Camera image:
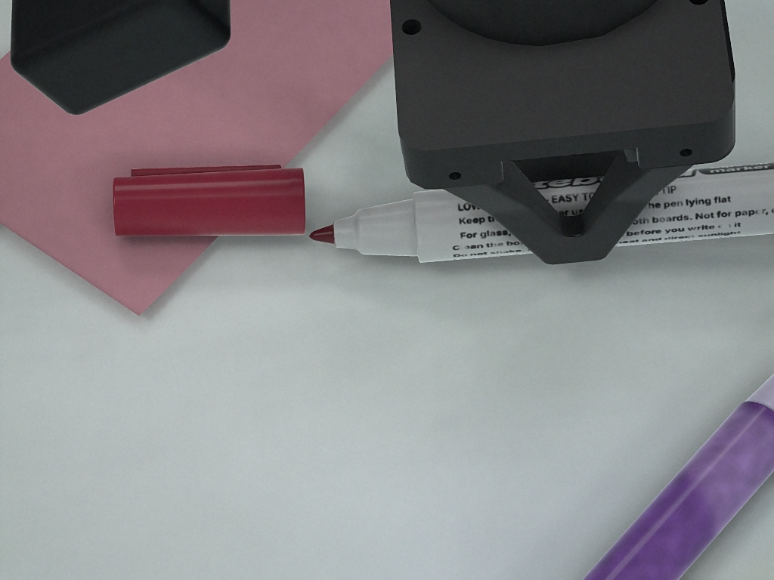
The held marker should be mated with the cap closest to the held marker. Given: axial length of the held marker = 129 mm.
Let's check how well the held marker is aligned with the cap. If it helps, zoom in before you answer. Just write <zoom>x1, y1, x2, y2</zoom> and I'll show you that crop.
<zoom>230, 120, 450, 340</zoom>
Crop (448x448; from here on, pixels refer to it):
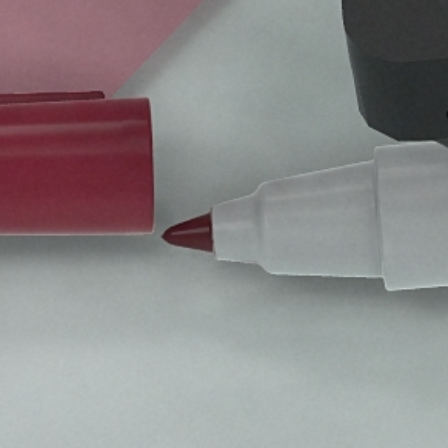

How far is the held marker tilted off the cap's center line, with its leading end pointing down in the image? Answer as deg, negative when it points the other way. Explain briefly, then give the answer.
Leading end at [160, 237]
30 mm back along its center line: [423, 215]
If it were straight, that would be at [423, 229]
The difference has a component of 14.1 px up in the image
At about 8.81 px/mm, that's 14.1 / 8.81 = 1.6 mm
Its rear end leans asin(1.6 / 30) = 3° that way, so its leading end points down in the image
Answer: 3

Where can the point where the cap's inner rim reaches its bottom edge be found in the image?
[153, 226]

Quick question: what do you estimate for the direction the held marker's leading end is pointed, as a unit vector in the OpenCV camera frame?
[-1.00, 0.08, 0.04]

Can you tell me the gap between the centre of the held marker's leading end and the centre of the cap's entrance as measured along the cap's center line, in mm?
0.6

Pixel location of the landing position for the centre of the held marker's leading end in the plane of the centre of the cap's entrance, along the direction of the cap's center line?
[154, 237]
